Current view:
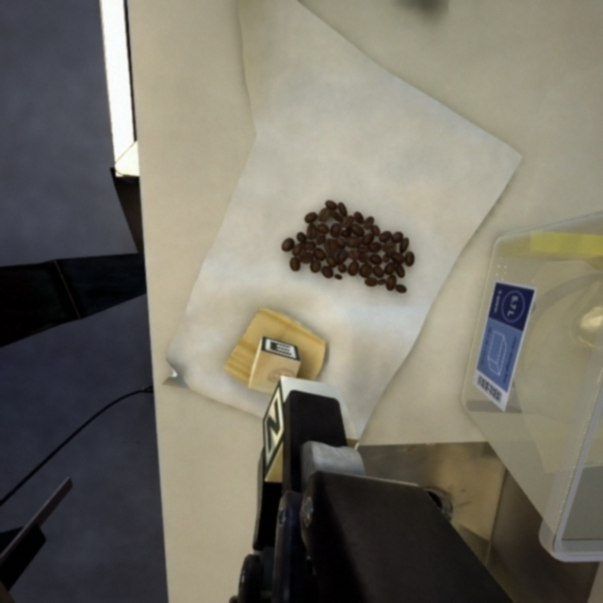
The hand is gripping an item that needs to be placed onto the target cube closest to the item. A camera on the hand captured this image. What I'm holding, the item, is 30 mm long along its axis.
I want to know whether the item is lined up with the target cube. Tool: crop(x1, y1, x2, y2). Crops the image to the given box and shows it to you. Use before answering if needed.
crop(170, 260, 400, 490)
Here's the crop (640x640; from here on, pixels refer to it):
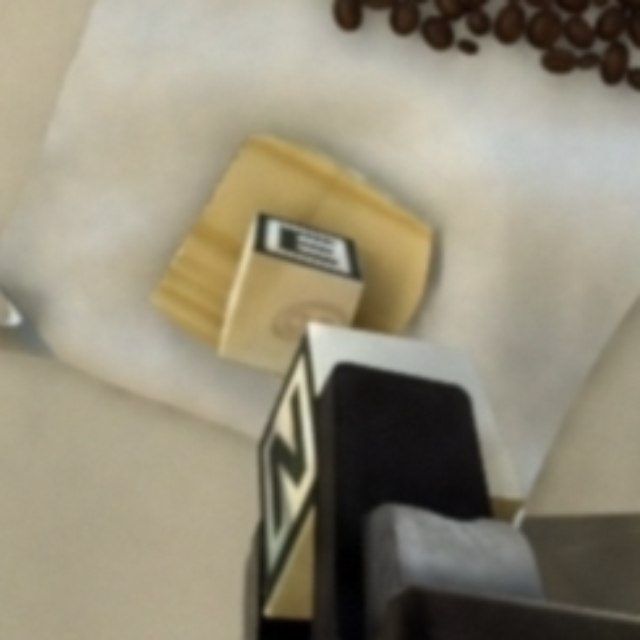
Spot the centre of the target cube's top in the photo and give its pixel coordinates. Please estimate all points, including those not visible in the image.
(291, 321)
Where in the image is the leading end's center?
(362, 397)
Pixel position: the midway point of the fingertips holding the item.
(357, 459)
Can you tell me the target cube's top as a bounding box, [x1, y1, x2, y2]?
[215, 250, 367, 389]
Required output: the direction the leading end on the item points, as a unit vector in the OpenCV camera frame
[-0.15, -0.45, 0.88]
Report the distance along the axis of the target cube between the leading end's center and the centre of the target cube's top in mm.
55.2 mm
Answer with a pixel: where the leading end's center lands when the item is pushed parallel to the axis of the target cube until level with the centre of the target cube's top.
(341, 273)
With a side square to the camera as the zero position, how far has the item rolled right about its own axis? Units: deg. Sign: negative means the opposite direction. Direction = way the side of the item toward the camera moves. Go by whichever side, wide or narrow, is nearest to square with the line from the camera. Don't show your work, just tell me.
27
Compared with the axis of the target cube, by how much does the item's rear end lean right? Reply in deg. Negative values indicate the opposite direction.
2
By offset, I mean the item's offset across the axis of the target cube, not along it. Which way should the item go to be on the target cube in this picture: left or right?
left
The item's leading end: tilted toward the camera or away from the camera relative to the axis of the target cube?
toward
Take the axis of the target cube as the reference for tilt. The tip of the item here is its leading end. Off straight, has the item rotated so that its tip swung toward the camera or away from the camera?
Toward the camera
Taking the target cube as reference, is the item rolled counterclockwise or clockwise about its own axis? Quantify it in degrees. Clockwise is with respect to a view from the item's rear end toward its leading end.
0 degrees
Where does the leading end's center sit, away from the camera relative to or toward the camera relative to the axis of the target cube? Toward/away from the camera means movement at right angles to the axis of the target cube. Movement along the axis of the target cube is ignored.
toward
